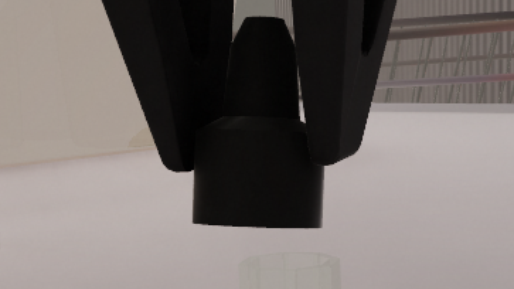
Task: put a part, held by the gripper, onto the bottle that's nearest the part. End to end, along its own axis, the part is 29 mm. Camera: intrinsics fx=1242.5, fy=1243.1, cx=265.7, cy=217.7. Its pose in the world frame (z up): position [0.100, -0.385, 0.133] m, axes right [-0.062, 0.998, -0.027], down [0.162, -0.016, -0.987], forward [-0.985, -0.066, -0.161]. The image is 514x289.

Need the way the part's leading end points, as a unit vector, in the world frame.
[0.14, -0.04, -0.99]
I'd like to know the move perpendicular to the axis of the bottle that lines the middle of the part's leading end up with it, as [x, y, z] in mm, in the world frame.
[3.5, 4.5, 0.0]
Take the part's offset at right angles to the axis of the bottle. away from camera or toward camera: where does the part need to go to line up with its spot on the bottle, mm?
toward camera, 3.8 mm
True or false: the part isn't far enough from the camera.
False
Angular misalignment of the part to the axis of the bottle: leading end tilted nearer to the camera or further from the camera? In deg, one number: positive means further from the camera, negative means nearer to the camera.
-8
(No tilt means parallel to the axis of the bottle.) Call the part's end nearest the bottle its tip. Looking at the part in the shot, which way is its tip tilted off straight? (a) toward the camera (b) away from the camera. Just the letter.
a
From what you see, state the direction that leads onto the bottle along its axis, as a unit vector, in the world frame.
[0.00, 0.00, -1.00]
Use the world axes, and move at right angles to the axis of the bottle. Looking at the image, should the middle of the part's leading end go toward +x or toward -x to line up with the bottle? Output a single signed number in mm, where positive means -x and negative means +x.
-3.5
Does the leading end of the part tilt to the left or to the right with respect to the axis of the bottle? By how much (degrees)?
left, 3 deg
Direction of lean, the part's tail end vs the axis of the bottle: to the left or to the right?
right
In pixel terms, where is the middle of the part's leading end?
(257, 226)
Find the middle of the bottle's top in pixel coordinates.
(288, 260)
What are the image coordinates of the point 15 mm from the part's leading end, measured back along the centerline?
(259, 119)
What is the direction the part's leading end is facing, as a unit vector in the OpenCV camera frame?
[-0.02, 1.00, 0.02]
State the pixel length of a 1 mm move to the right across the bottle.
7.2
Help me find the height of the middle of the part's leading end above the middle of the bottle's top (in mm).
4.3 mm
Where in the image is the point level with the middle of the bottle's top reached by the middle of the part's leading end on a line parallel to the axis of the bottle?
(257, 255)
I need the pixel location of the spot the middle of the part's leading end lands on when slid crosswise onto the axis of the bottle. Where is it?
(288, 230)
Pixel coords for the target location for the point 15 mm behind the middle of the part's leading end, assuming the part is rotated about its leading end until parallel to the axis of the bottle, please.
(254, 119)
